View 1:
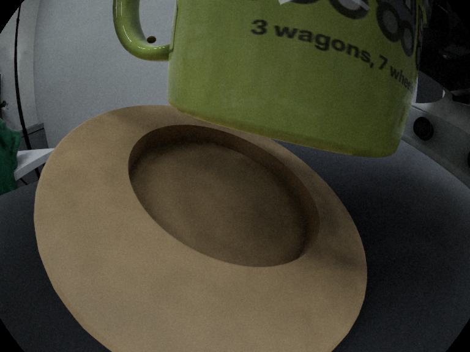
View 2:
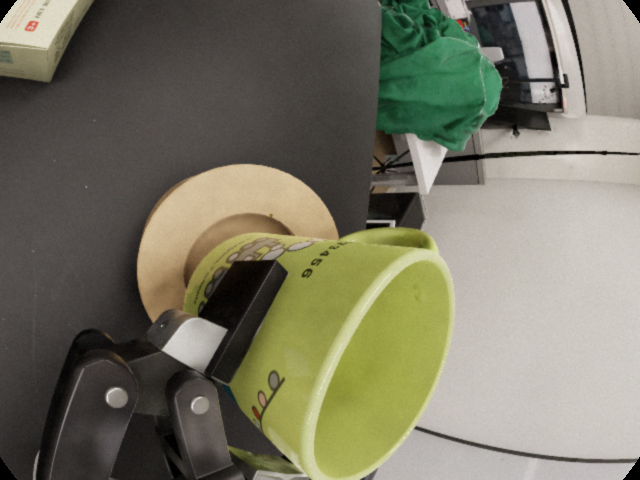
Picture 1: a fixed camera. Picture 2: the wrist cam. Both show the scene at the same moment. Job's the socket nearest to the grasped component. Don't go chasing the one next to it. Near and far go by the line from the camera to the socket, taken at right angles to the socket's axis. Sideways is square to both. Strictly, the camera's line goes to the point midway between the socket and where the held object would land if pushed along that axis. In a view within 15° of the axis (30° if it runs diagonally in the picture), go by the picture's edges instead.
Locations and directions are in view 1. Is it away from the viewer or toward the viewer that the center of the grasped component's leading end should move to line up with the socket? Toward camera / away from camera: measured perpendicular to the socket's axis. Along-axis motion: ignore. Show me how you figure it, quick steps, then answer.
View 1: leading end at (284, 110), socket at (235, 172)
View 2: leading end at (254, 306), socket at (247, 277)
Let g be the gap along the axis, d the offset away from view 1's camera, and s the offset to the right in view 1
s ≈ 5.9 mm
In view 1 it looks 29.2 mm out along the axis: 0.87 g + 0.49 d - 0.02 s = 29.2
In view 2 it looks 15.9 mm out along the axis: 0.42 g + 0.9 d - 0.11 s = 15.9
Solving: g = 31.7 mm, d = 3.6 mm
Answer: Toward
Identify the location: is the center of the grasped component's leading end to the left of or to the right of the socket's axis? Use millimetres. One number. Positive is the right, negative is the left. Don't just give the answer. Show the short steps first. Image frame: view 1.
Leading end at (284, 110), socket at (235, 172)
Gap along the axis ≈ 31.8 mm
Pushed straight in, it lands at (249, 175)
Its miss has a component of 13.8 px to the right
Scale that way ≈ 2.32 px/mm
Offset = 13.8 / 2.32 = 5.9 mm
Answer: +5.9
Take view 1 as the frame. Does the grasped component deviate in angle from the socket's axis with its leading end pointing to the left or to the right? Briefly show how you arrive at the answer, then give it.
Leading end at (284, 110)
30 mm back along its center line: (297, 34)
If it were straight, that would be at (319, 42)
The difference has a component of 23.6 px to the left
At about 2.81 px/mm, that's 23.6 / 2.81 = 8.4 mm
Its rear end leans asin(8.4 / 30) = 16° that way, so its leading end points to the right
Answer: Right
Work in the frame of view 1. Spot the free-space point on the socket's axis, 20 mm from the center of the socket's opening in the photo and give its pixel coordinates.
(255, 131)
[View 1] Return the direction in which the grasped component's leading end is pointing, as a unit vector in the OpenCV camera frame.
[-0.12, 0.86, 0.50]
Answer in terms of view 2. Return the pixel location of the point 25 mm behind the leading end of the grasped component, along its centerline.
(279, 320)
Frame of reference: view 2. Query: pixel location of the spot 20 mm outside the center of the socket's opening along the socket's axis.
(255, 289)
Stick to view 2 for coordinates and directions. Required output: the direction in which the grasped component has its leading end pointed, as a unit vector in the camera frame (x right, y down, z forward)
[-0.68, -0.08, 0.73]
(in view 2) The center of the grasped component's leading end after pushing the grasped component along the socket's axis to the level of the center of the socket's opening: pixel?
(242, 285)
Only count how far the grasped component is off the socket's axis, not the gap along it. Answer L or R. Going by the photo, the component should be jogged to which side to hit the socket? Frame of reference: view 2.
R
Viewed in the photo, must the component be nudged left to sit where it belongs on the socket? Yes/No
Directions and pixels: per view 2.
No
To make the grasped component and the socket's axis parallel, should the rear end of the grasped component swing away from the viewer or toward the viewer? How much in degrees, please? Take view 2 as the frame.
0 degrees
